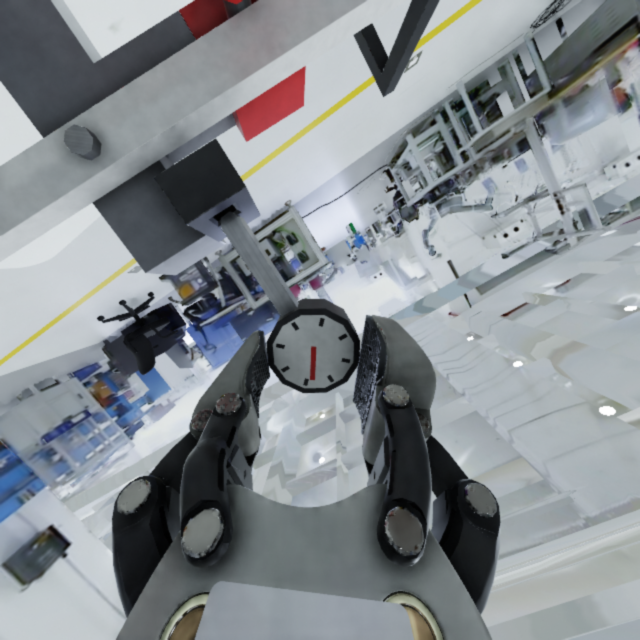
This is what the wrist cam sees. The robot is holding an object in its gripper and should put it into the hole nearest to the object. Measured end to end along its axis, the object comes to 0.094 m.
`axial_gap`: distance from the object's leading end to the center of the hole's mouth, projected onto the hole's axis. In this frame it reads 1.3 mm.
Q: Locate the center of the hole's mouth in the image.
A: [226, 215]
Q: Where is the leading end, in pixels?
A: [227, 214]
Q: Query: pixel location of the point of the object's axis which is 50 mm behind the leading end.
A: [290, 309]
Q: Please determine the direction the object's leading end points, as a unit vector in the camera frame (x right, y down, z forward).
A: [-0.52, -0.81, -0.26]
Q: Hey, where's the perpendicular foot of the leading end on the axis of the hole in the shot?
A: [227, 218]
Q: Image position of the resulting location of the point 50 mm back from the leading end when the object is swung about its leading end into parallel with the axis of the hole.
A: [290, 311]
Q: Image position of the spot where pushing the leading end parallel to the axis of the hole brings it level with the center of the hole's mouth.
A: [225, 212]
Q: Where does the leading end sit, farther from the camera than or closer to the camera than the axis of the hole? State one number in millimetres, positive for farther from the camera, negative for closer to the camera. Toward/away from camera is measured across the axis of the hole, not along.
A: -3.7
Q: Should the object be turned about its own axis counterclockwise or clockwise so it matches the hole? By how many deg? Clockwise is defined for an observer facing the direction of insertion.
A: Clockwise, 9°
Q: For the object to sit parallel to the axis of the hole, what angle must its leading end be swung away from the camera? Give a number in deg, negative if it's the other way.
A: 5
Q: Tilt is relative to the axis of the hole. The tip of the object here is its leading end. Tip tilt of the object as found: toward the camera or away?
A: As found, the tip is tilted 5° toward the camera.
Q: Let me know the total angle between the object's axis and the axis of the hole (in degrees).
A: 5°
